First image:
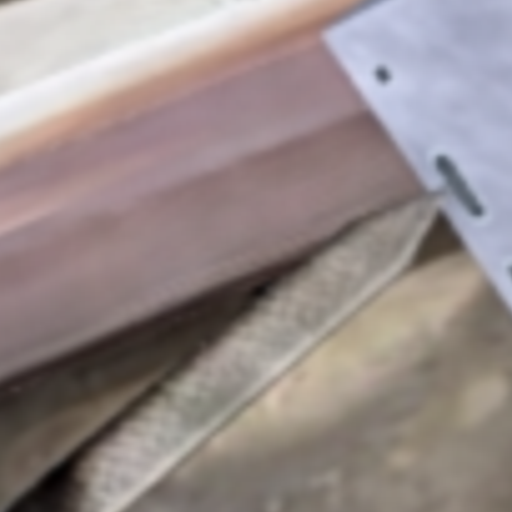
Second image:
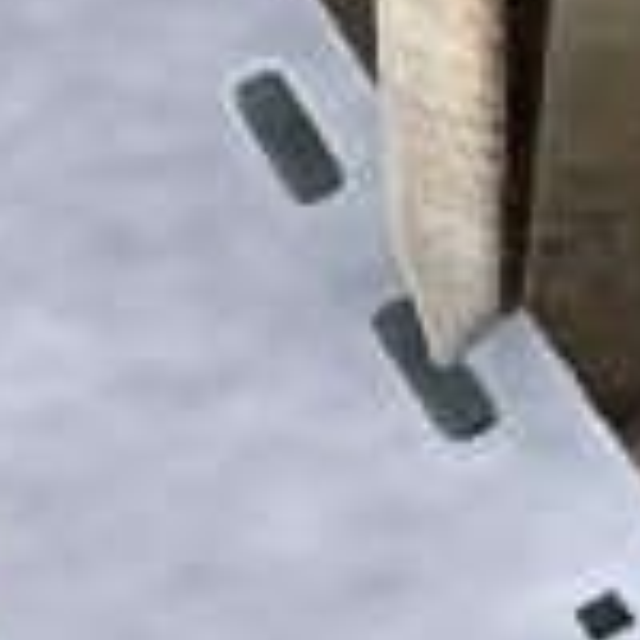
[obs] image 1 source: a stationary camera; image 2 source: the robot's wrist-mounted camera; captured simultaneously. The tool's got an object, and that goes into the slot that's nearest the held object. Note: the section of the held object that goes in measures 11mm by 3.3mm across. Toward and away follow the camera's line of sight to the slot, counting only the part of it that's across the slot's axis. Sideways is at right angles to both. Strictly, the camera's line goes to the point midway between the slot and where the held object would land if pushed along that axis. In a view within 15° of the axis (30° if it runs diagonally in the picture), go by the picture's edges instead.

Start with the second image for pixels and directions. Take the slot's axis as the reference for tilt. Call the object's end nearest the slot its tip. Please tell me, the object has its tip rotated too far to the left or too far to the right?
Too far to the left.
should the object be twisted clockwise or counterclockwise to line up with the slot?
clockwise
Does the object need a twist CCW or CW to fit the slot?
It needs a 12° twist CW.
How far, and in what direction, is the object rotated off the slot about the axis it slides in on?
12 degrees counterclockwise
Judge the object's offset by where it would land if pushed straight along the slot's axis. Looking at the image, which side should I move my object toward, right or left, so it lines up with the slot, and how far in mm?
Left, 1.4 mm
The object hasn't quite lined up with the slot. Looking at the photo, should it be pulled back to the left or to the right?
It should be pulled back to the left.
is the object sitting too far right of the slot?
yes
